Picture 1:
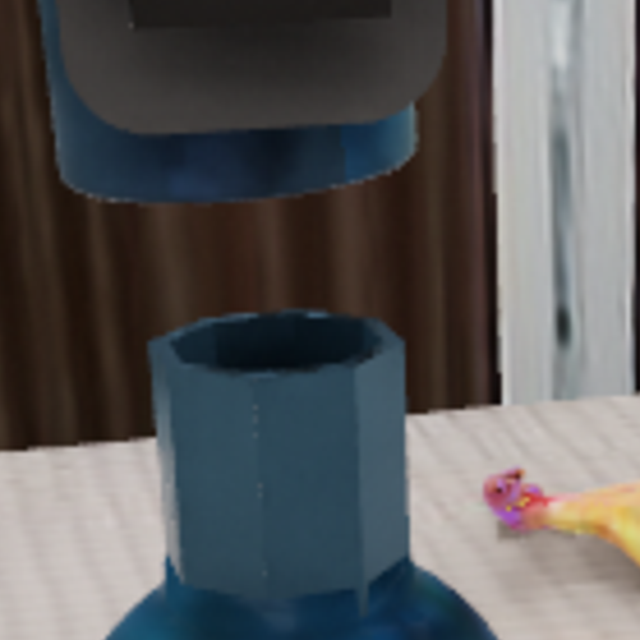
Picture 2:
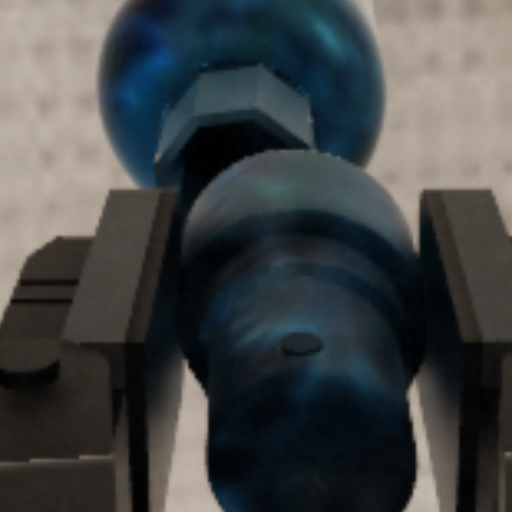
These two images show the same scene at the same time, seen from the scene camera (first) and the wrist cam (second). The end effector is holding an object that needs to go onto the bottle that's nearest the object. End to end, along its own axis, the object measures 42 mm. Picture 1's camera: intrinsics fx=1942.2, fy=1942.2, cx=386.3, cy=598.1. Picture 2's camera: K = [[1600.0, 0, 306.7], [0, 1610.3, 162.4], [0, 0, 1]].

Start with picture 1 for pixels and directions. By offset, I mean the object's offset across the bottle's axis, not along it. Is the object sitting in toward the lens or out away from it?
in

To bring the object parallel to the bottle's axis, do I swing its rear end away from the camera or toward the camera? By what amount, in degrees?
0 deg

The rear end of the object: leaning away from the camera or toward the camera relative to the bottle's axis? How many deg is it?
0 deg

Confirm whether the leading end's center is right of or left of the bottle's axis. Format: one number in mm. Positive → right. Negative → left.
-1.6
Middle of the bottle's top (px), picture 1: [273, 340]
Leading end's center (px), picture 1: [240, 168]
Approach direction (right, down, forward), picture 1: [0.04, 0.92, 0.40]
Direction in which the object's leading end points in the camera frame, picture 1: [0.05, 0.92, 0.39]
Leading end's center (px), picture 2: [298, 254]
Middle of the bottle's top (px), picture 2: [236, 187]
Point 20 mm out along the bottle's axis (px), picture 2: [230, 258]
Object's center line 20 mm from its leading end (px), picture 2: [298, 342]
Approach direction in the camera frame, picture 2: [-0.01, -0.34, 0.94]
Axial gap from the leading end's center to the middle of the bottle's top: 14.1 mm
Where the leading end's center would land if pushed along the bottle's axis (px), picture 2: [297, 204]
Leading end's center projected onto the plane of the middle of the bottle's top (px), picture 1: [253, 368]

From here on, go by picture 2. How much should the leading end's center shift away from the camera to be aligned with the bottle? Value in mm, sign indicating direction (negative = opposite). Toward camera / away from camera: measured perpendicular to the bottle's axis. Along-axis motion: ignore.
-1.9

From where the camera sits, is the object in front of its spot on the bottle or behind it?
behind
